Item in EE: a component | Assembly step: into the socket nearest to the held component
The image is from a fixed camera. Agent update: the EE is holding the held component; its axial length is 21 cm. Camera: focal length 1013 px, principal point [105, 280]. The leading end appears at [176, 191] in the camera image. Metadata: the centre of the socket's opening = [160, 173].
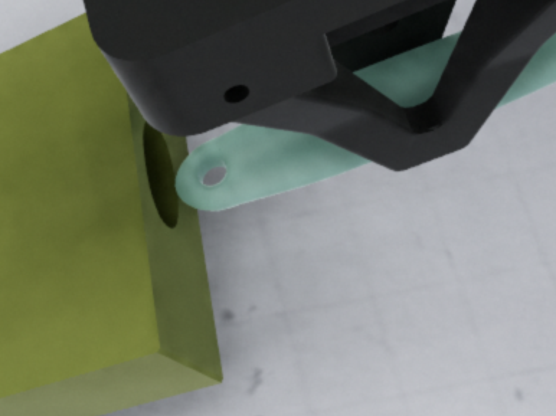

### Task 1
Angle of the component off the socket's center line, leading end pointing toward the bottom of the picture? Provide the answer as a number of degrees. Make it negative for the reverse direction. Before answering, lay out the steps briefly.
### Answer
Leading end at [176, 191]
20 mm back along its center line: [272, 152]
If it were straight, that would be at [270, 156]
The difference has a component of 2.8 px toward the top of the picture
At about 5.28 px/mm, that's 2.8 / 5.28 = 0.5 mm
Its tail end leans asin(0.5 / 20) = 1° that way, so its leading end points toward the bottom of the picture
Final answer: 1
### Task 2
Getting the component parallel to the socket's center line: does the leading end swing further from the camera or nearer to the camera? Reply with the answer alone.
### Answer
Further
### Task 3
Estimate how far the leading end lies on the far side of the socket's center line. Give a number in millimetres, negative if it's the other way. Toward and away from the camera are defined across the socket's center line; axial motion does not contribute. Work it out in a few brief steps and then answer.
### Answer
Leading end at [176, 191], socket at [160, 173]
Gap along the axis ≈ 0.1 mm
Pushed straight in, it lands at [176, 191]
Its miss has a component of 8.0 px further from the camera
Scale that way ≈ 1.89 px/mm
Offset = 8.0 / 1.89 = 4.2 mm
Final answer: 4.2
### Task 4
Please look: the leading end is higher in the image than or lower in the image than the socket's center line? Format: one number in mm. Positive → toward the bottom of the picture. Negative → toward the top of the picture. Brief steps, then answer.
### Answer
Leading end at [176, 191], socket at [160, 173]
Gap along the axis ≈ 0.1 mm
Pushed straight in, it lands at [176, 191]
Its miss has a component of 22.3 px toward the bottom of the picture
Scale that way ≈ 5.14 px/mm
Offset = 22.3 / 5.14 = 4.3 mm
Final answer: 4.3
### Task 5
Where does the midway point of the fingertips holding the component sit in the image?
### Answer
[410, 112]
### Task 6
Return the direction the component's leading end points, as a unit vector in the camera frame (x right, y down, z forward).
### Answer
[-0.90, 0.35, 0.26]
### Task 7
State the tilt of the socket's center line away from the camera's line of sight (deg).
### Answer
68°
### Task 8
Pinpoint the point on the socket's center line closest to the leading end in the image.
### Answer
[161, 173]
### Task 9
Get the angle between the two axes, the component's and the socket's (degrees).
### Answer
12°
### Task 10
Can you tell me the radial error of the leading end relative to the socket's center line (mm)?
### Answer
6.0 mm
